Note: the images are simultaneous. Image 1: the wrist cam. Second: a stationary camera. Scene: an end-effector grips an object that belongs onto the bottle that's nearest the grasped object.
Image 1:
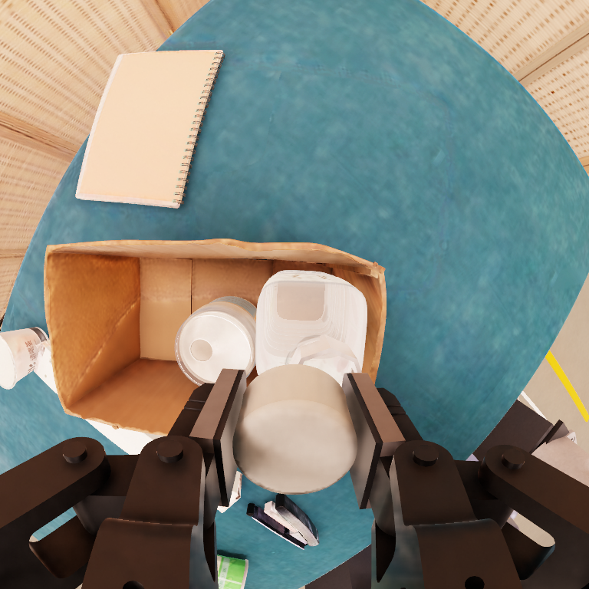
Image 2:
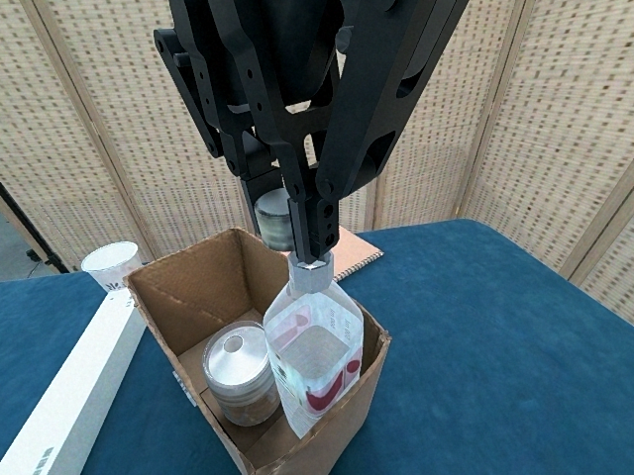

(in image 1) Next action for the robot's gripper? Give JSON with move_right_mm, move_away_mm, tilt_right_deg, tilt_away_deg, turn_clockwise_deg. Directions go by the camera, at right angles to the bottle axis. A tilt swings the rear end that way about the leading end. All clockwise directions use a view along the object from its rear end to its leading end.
{"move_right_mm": 11.6, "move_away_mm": -1.6, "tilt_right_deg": 1, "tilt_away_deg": -4, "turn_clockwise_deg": 0}
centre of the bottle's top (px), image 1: (327, 385)
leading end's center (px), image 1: (294, 411)
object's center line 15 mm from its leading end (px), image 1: (294, 441)
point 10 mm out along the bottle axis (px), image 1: (331, 398)
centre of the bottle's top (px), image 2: (310, 255)
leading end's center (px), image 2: (290, 233)
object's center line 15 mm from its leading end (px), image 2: (286, 210)
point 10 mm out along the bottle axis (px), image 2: (309, 240)
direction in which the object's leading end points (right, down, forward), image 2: [0.09, 0.79, 0.60]
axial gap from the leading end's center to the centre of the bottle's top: 1.18 cm
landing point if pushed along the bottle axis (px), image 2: (292, 250)
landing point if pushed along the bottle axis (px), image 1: (293, 394)
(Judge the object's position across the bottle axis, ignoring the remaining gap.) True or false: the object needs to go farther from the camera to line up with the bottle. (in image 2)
False
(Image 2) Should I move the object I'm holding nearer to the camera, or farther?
I should move it nearer.
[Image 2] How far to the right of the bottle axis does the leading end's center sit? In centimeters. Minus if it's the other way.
-1.00
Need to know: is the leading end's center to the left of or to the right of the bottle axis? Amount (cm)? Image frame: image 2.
1.00 cm left
